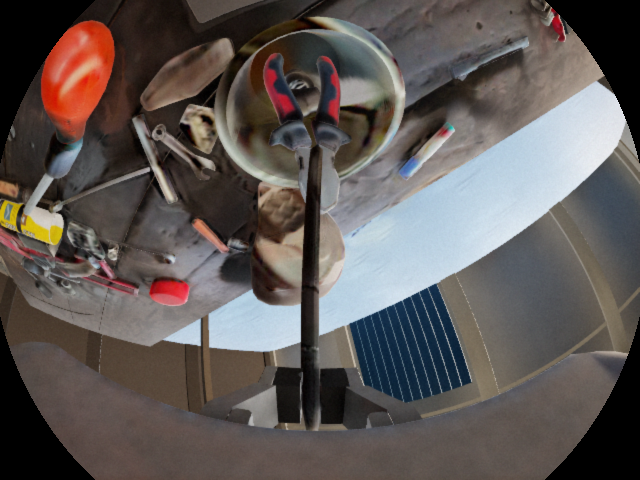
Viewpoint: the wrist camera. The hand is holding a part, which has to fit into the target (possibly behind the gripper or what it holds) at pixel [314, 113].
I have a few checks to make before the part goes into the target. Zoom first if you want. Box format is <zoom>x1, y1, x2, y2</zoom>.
<zoom>70, 0, 430, 360</zoom>
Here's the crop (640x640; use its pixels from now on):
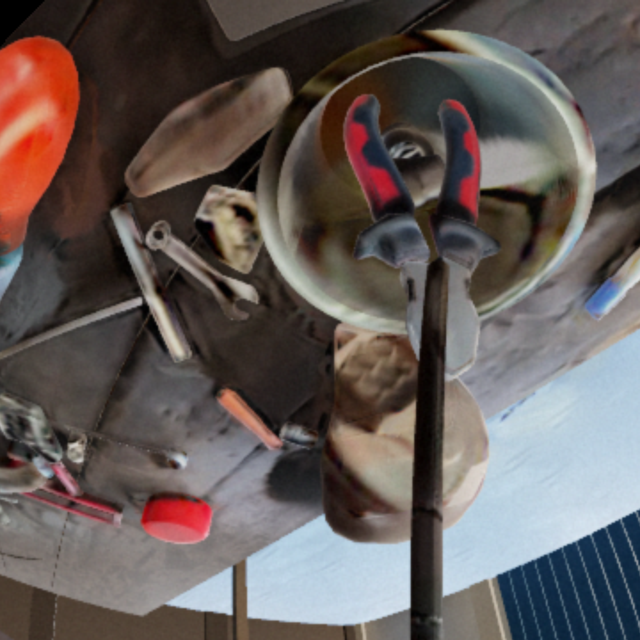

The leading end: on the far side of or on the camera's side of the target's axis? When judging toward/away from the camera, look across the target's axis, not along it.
far side

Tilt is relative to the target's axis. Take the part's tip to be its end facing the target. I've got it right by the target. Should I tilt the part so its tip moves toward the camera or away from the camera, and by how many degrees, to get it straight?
Tip away from the camera, 9°

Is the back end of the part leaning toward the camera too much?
No

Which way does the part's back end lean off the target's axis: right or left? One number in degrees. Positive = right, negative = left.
-15
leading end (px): [438, 268]
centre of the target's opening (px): [434, 202]
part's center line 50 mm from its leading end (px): [434, 400]
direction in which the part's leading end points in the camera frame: [0.01, -0.92, 0.40]
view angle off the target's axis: 24°
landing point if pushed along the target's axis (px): [436, 262]
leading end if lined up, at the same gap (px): [436, 207]
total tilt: 17°
